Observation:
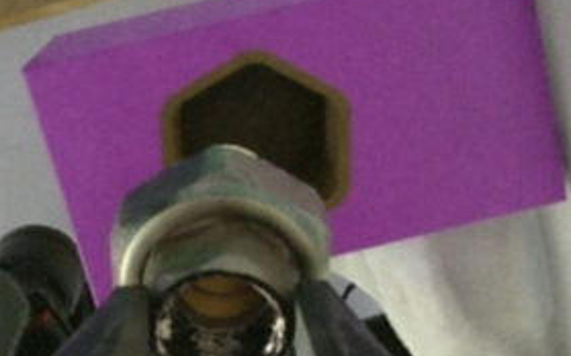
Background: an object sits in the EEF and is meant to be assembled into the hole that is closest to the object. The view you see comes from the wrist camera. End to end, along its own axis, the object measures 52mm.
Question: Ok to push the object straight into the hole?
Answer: No. Swing the object's tail end 7° nearer to the camera, pivoting on its leading end. Move the object 0.8 cm to the right and 0.3 cm further from the camera. Then push it straight in.
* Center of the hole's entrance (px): [256, 151]
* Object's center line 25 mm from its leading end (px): [223, 243]
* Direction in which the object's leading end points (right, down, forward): [-0.04, -0.36, 0.93]
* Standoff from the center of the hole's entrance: 2.7 cm
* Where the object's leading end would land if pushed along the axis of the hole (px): [225, 143]
